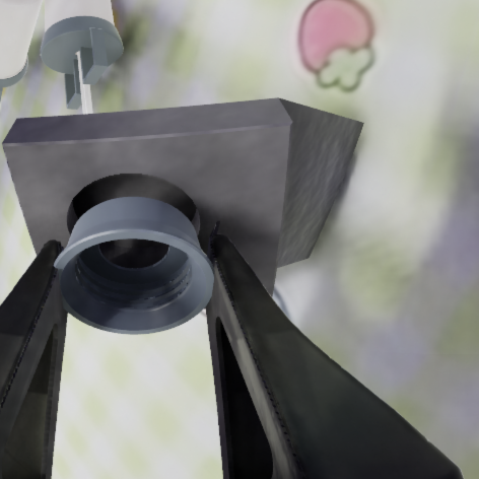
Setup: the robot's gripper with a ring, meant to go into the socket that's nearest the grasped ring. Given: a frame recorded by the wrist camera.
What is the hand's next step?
It's lined up and straight, so guide it straight in.
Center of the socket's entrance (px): (133, 226)
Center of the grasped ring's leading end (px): (134, 243)
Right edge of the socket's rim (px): (199, 229)
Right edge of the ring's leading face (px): (196, 245)
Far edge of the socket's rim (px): (130, 270)
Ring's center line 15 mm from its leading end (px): (133, 289)
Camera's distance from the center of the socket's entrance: 11.2 cm
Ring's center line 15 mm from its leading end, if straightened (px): (131, 290)
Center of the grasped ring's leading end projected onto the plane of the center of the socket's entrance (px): (135, 227)
